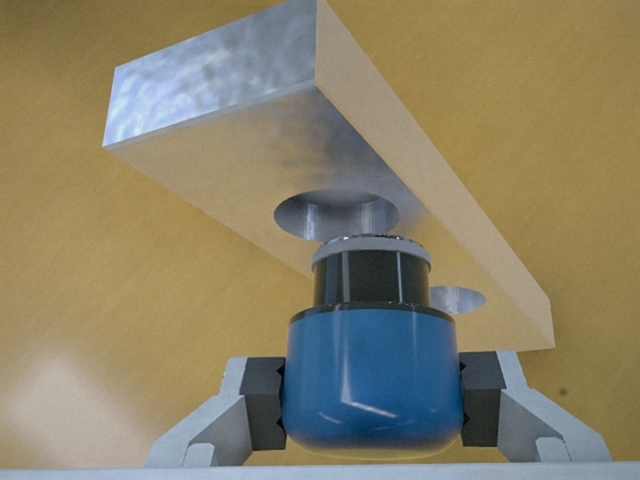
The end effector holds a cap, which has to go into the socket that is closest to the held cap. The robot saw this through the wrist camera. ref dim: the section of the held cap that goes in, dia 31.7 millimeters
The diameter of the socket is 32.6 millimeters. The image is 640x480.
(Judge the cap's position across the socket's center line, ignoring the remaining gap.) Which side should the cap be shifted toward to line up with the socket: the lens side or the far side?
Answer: the lens side

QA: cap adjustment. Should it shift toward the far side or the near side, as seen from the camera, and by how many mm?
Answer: Near side, 9.0 mm

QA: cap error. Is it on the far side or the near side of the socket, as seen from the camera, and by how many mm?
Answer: Far side, 9.0 mm

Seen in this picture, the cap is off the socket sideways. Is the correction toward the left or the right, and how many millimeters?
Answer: Toward the left, 9.0 mm

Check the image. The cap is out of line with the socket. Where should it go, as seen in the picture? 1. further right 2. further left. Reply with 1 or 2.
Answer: 2
